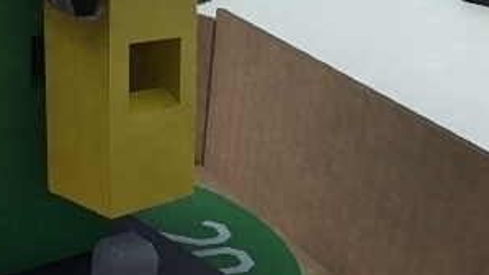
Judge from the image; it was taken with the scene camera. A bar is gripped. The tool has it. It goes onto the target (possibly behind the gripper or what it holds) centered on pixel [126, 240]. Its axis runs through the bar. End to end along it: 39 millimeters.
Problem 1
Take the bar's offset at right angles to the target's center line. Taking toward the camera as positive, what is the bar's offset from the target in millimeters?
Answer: -3.1 mm

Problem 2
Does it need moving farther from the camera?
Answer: No.

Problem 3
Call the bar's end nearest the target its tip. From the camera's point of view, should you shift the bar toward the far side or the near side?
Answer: The near side

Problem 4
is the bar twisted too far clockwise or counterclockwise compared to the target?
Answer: counterclockwise

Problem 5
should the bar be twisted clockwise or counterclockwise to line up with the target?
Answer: clockwise

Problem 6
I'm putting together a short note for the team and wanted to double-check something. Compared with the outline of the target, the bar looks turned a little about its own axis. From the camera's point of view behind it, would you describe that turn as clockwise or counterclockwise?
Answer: Counterclockwise

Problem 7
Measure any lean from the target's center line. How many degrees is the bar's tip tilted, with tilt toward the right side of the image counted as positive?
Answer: 3°

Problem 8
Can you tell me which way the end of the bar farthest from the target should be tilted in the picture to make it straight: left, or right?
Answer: Right

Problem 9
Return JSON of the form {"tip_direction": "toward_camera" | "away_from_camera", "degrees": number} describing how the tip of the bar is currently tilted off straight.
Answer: {"tip_direction": "toward_camera", "degrees": 4}

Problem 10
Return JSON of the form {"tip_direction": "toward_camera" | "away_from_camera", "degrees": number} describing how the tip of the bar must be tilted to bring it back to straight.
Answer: {"tip_direction": "away_from_camera", "degrees": 4}

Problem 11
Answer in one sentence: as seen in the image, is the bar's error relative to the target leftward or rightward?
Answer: Its error is leftward.
